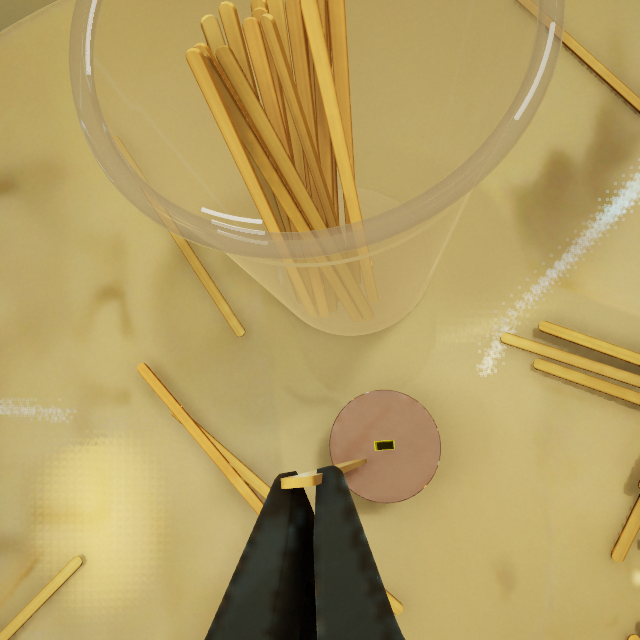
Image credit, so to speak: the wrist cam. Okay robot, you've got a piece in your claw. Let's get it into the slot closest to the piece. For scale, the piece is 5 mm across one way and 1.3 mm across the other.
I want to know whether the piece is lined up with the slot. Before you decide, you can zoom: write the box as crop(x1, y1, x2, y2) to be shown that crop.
crop(300, 410, 420, 530)
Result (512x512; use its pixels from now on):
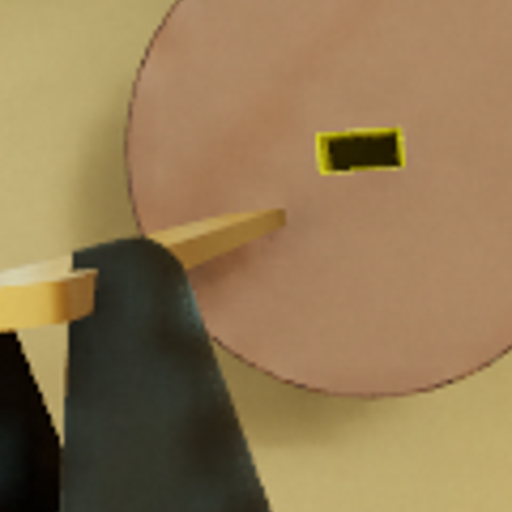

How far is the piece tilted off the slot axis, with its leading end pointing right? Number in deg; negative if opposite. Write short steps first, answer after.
Leading end at (257, 218)
50 mm back along its center line: (208, 235)
If it were straight, that would be at (218, 235)
The difference has a component of 10.2 px left
At about 15.43 px/mm, that's 10.2 / 15.43 = 0.7 mm
Its back end leans asin(0.7 / 50) = 1° that way, so its leading end points right
Final answer: 1

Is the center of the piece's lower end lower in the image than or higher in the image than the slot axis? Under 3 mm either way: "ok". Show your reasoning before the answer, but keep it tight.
Leading end at (257, 218), slot at (360, 150)
Gap along the axis ≈ 1.4 mm
Pushed straight in, it lands at (258, 218)
Its miss has a component of 68.1 px down in the image
Scale that way ≈ 12.0 px/mm
Offset = 68.1 / 12.0 = 5.7 mm
Final answer: Lower

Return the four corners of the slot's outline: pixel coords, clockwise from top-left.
(319, 135), (398, 128), (402, 165), (322, 172)

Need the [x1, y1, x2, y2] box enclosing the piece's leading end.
[230, 208, 285, 229]

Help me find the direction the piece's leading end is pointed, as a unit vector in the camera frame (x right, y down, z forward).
[0.13, 0.22, 0.97]

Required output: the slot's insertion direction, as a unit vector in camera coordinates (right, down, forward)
[0.12, 0.22, 0.97]

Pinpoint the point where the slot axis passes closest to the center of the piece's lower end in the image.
(360, 150)
